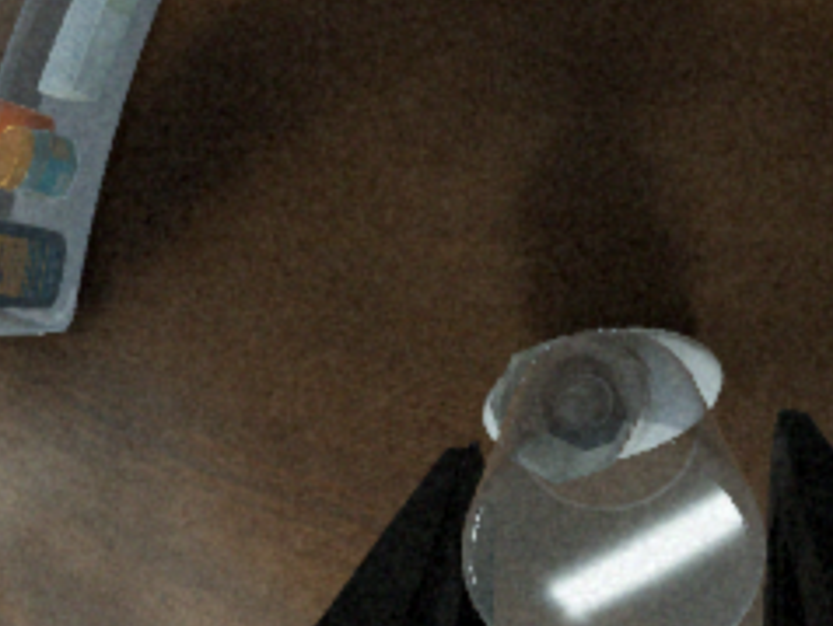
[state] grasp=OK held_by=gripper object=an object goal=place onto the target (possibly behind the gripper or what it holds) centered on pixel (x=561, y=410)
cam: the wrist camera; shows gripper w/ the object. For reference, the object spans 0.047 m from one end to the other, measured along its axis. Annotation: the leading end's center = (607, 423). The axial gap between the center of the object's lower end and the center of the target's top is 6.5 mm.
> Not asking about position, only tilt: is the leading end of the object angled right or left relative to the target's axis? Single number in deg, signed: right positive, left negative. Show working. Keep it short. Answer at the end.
Leading end at (607, 423)
30 mm back along its center line: (610, 500)
If it were straight, that would be at (577, 446)
The difference has a component of 32.9 px right
At about 8.46 px/mm, that's 32.9 / 8.46 = 3.9 mm
Its back end leans asin(3.9 / 30) = 7° that way, so its leading end points left
So: -7
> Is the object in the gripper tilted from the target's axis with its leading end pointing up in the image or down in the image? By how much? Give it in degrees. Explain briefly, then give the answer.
Leading end at (607, 423)
30 mm back along its center line: (610, 500)
If it were straight, that would be at (577, 446)
The difference has a component of 55.4 px down in the image
At about 8.39 px/mm, that's 55.4 / 8.39 = 6.6 mm
Its back end leans asin(6.6 / 30) = 13° that way, so its leading end points up in the image
So: up, 13°
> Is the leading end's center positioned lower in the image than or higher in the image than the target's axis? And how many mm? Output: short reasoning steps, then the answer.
Leading end at (607, 423), target at (561, 410)
Gap along the axis ≈ 6.5 mm
Pushed straight on, it lands at (611, 420)
Its miss has a component of 9.5 px down in the image
Scale that way ≈ 5.75 px/mm
Offset = 9.5 / 5.75 = 1.7 mm
So: lower, 1.7 mm
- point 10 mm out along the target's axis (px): (549, 414)
